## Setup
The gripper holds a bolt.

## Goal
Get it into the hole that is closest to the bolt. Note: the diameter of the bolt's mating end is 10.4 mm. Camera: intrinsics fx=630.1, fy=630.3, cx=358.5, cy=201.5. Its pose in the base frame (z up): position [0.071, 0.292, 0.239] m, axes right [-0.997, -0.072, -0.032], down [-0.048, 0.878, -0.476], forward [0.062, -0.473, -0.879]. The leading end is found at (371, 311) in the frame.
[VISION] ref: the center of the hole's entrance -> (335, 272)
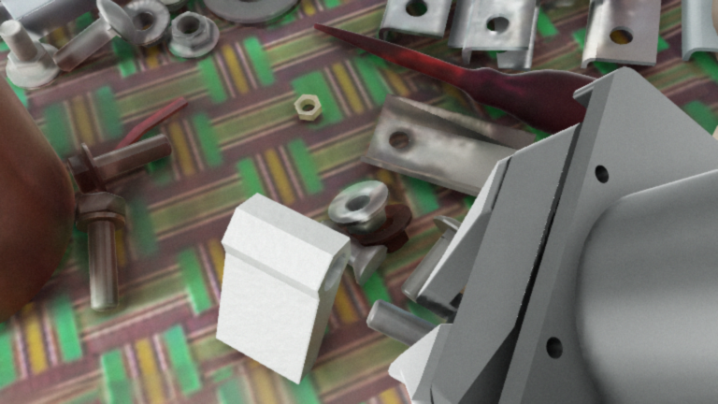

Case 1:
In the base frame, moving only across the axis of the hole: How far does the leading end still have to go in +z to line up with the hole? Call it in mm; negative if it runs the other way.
6.8
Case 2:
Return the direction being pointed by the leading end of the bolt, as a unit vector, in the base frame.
[0.92, -0.31, 0.23]
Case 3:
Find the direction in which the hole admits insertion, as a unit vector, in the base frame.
[0.91, -0.42, 0.00]
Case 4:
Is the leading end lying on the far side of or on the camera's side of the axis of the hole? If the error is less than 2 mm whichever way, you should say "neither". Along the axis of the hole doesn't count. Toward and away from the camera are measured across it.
far side
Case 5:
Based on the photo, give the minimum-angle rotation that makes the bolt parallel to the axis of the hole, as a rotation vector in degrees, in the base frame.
[6, 12, -6]
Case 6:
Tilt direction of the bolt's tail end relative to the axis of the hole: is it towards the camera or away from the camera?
away
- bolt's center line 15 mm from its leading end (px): (411, 330)
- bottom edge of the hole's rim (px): (325, 291)
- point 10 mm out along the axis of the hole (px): (361, 285)
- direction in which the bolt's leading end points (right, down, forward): [-0.90, -0.43, 0.00]
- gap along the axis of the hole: 16.1 mm
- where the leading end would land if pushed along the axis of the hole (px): (330, 290)
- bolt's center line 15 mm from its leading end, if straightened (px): (411, 331)
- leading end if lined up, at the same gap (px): (377, 293)
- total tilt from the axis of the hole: 15°
